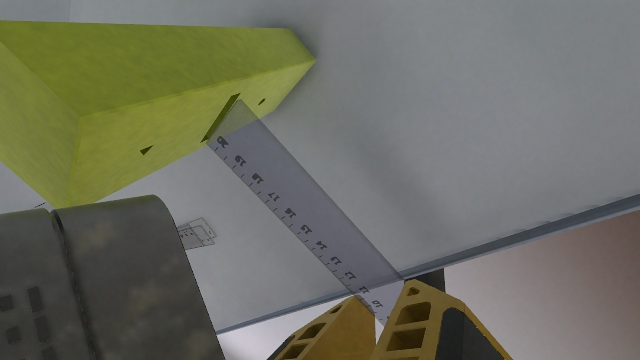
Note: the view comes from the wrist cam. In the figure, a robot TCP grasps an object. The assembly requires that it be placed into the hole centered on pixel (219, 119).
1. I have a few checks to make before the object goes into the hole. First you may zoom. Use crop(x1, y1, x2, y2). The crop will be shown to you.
crop(130, 0, 440, 310)
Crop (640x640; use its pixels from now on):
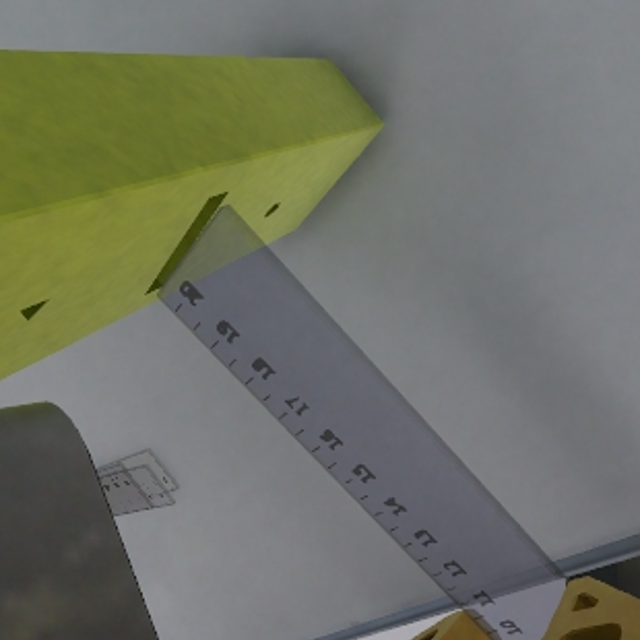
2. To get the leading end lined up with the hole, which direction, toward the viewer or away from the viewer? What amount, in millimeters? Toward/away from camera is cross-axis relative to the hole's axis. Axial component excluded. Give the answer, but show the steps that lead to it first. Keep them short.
Leading end at (188, 252), hole at (184, 246)
Gap along the axis ≈ 4.8 mm
Pushed straight in, it lands at (170, 232)
Its miss has a component of 20.0 px toward the viewer
Scale that way ≈ 1.62 px/mm
Offset = 20.0 / 1.62 = 12.3 mm
=> Away, 12.3 mm
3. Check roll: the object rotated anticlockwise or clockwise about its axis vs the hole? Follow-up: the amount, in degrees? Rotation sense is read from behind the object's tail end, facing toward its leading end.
Clockwise, 1°
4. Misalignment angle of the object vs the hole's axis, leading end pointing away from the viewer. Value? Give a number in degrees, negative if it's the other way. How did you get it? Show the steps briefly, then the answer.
Leading end at (188, 252)
50 mm back along its center line: (367, 442)
If it were straight, that would be at (369, 442)
The difference has a component of 1.1 px away from the viewer
At about 1.07 px/mm, that's 1.1 / 1.07 = 1.0 mm
Its tail end leans asin(1.0 / 50) = 1° that way, so its leading end points toward the viewer
=> -1
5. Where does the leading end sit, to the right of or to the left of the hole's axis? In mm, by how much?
Left, 0.1 mm
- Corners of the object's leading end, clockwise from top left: (221, 204), (227, 202), (161, 292), (155, 295)
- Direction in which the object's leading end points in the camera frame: [-0.66, -0.73, -0.17]
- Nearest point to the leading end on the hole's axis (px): (200, 264)
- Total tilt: 1°
